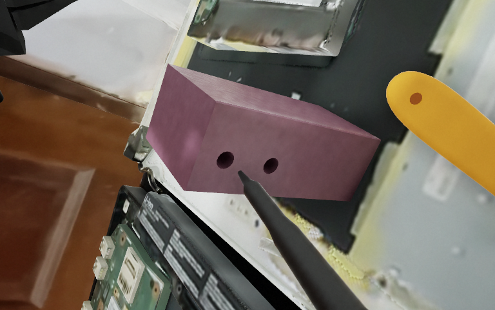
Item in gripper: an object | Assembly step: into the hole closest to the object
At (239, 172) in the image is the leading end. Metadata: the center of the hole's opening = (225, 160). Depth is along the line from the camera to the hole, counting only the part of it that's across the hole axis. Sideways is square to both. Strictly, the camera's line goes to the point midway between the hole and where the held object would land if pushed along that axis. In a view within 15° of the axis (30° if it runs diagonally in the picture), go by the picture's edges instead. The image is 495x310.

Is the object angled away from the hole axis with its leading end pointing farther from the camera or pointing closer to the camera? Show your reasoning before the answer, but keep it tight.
Leading end at (239, 172)
30 mm back along its center line: (301, 255)
If it were straight, that would be at (309, 241)
The difference has a component of 5.1 px farther from the camera
At about 2.65 px/mm, that's 5.1 / 2.65 = 1.9 mm
Its rear end leans asin(1.9 / 30) = 4° that way, so its leading end points closer to the camera
Answer: Closer

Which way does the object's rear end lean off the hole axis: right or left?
Left

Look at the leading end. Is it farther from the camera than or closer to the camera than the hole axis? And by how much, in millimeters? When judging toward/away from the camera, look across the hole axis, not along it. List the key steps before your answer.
Leading end at (239, 172), hole at (225, 160)
Gap along the axis ≈ 10.9 mm
Pushed straight in, it lands at (221, 154)
Its miss has a component of 6.9 px closer to the camera
Scale that way ≈ 2.66 px/mm
Offset = 6.9 / 2.66 = 2.6 mm
Answer: 2.6 mm closer

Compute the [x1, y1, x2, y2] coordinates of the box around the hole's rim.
[216, 151, 233, 168]

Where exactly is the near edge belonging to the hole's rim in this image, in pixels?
(219, 154)

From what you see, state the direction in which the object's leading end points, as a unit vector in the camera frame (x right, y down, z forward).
[-0.45, -0.56, 0.70]

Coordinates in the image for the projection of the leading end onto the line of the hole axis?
(243, 178)

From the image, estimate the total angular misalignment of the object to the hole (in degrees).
7
